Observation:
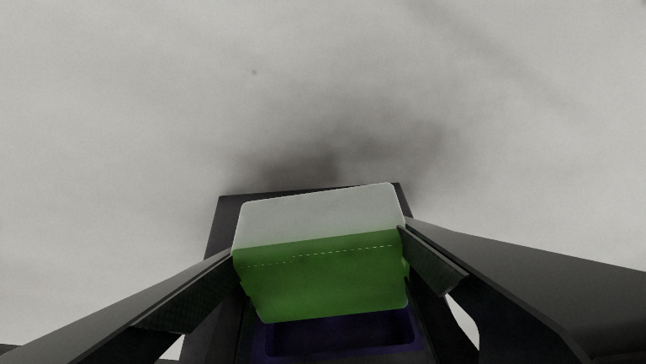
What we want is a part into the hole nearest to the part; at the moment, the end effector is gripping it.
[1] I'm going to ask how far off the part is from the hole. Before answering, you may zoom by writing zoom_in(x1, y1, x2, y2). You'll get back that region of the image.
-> zoom_in(160, 54, 470, 364)
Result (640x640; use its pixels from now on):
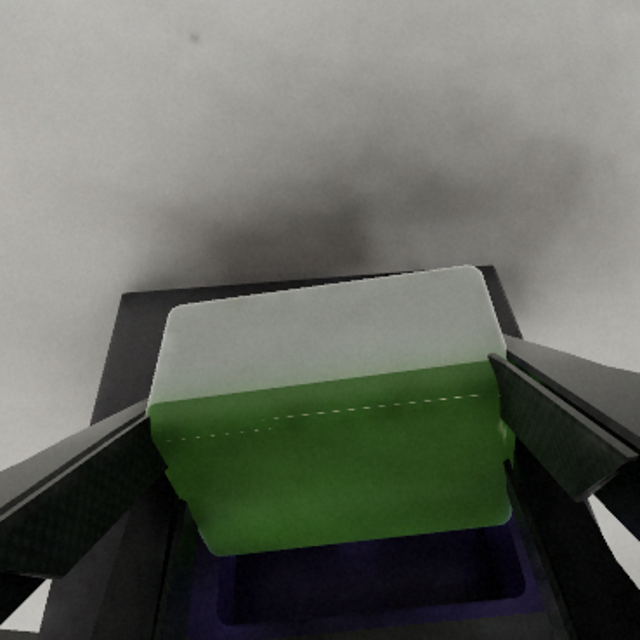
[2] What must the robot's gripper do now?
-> Tilt the part's tail end 7° right, pivoting on its leading end. Turn it 2° counterclockwise, as seen from its tail end. Shift the part 1.8 mm right and 6.8 mm to the near side. Then push it straight in.
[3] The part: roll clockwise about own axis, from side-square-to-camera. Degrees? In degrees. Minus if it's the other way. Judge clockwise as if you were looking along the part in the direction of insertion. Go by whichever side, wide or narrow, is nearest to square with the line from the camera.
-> 8
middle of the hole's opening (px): (365, 532)
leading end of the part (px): (355, 477)
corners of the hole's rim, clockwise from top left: (224, 477), (488, 454), (529, 596), (215, 627)
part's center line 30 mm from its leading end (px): (330, 370)
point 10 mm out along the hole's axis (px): (365, 505)
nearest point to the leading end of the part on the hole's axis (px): (365, 511)
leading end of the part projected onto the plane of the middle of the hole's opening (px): (355, 498)
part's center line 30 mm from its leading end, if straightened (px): (353, 372)
